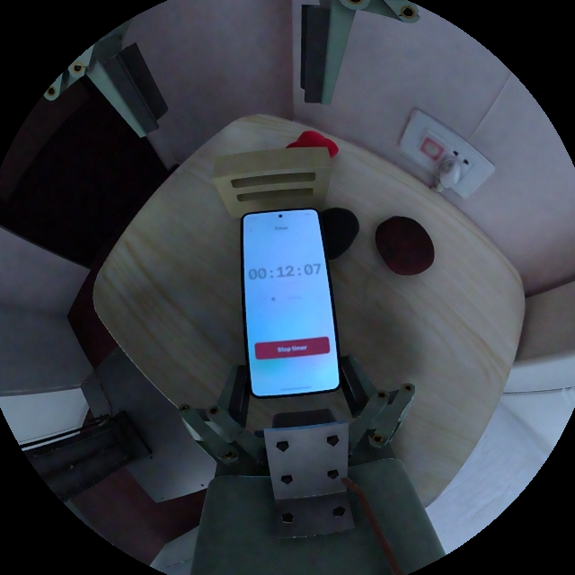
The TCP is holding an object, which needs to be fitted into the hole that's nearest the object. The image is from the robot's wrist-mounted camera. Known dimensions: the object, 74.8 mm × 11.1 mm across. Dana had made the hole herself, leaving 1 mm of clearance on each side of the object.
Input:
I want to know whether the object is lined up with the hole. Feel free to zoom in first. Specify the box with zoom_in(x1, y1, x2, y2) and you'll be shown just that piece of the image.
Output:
zoom_in(130, 170, 440, 480)
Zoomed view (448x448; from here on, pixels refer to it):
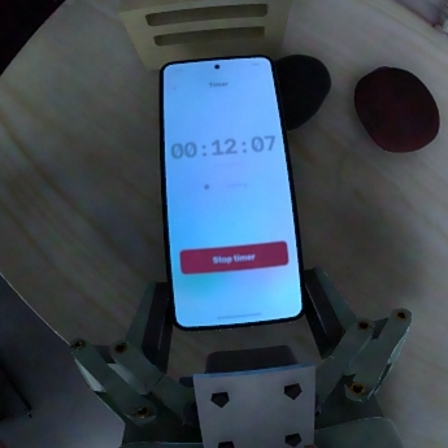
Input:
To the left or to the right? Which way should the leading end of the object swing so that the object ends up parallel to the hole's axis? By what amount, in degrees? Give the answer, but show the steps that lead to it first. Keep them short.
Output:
Leading end at (216, 60)
50 mm back along its center line: (222, 130)
If it were straight, that would be at (221, 131)
The difference has a component of 0.8 px to the right
At about 1.69 px/mm, that's 0.8 / 1.69 = 0.5 mm
Its back end leans asin(0.5 / 50) = 1° that way, so its leading end points to the left
Final answer: right, 1°
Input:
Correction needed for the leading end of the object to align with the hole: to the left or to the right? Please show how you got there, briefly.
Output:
Leading end at (216, 60), hole at (209, 35)
Gap along the axis ≈ 21.5 mm
Pushed straight in, it lands at (214, 35)
Its miss has a component of 5.2 px to the right
Scale that way ≈ 1.46 px/mm
Offset = 5.2 / 1.46 = 3.6 mm
Final answer: left
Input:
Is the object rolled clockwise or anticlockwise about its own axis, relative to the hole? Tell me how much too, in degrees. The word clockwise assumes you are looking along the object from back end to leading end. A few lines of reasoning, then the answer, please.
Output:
Across its leading end, its midline runs from (166, 65) to (266, 57)
Matched to the hole, that would run from (166, 65) to (266, 56)
So it's rolled about 1° clockwise
Final answer: clockwise, 1°
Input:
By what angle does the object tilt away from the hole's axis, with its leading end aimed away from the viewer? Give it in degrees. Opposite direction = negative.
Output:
1
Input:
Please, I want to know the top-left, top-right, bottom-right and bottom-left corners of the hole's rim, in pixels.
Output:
(152, 36), (265, 26), (264, 37), (156, 46)
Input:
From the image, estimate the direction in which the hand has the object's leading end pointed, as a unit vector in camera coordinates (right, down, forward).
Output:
[-0.09, -0.97, 0.24]
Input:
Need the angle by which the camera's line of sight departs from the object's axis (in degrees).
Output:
56°
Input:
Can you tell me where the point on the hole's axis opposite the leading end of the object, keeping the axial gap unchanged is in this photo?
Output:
(210, 60)
